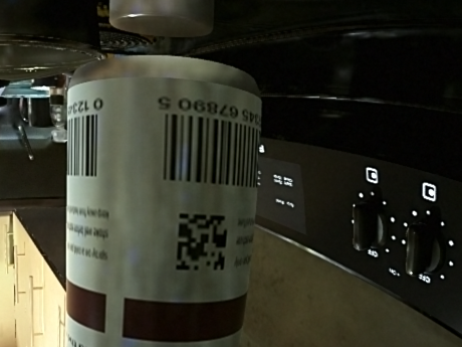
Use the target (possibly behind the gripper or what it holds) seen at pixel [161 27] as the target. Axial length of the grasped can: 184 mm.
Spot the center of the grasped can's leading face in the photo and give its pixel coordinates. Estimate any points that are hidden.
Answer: (165, 75)
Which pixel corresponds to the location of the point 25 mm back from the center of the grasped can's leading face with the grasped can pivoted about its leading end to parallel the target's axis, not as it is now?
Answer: (160, 161)
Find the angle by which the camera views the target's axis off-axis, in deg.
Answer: 77
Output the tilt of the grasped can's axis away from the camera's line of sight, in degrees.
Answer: 78
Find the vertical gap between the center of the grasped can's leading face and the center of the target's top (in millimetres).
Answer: 12
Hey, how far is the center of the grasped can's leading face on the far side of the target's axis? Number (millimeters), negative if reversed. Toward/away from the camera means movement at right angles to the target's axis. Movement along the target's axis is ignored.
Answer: 12
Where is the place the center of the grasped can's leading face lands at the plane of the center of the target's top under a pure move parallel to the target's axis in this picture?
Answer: (166, 36)
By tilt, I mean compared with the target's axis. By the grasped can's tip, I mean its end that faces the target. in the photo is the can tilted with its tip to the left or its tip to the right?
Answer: left
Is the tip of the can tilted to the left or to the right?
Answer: The tip is tilted to the left.
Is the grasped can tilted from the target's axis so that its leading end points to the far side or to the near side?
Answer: far side
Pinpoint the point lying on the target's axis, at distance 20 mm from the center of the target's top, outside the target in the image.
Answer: (158, 101)
